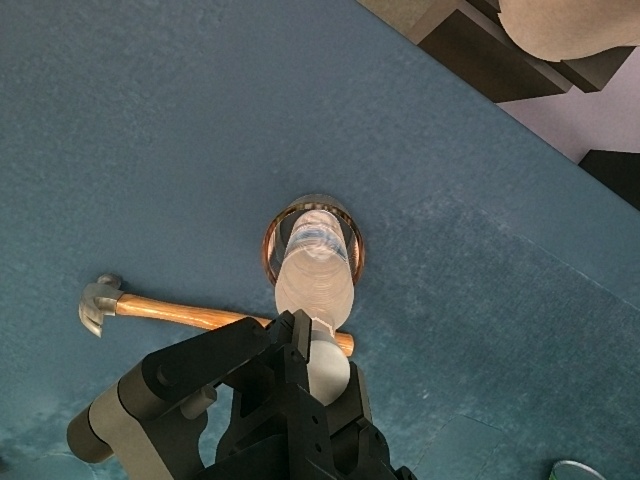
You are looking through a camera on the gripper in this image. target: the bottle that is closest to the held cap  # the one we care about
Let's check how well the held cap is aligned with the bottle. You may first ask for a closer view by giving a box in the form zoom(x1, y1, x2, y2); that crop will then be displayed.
zoom(220, 220, 410, 410)
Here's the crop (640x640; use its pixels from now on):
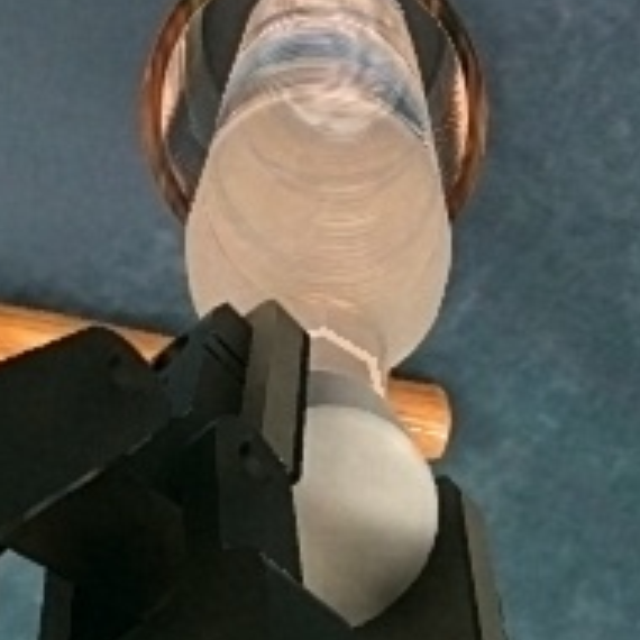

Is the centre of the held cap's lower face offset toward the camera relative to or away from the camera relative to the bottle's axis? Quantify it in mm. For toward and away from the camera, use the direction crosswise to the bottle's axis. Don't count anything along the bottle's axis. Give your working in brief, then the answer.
Leading end at (304, 478), bottle at (310, 398)
Gap along the axis ≈ 34.5 mm
Pushed straight on, it lands at (311, 360)
Its miss has a component of 37.6 px toward the camera
Scale that way ≈ 5.7 px/mm
Offset = 37.6 / 5.7 = 6.6 mm
Answer: Toward, 6.6 mm

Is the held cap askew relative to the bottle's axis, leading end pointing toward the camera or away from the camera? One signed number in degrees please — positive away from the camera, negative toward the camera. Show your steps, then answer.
Leading end at (304, 478)
10 mm back along its center line: (317, 511)
If it were straight, that would be at (301, 521)
The difference has a component of 9.7 px toward the camera
At about 6.9 px/mm, that's 9.7 / 6.9 = 1.4 mm
Its tail end leans asin(1.4 / 10) = 8° that way, so its leading end points away from the camera
Answer: 8
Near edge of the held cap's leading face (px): (307, 370)
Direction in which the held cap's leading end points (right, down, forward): [-0.19, -0.13, 0.97]
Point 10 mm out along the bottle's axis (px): (308, 430)
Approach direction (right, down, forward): [0.01, -0.26, 0.97]
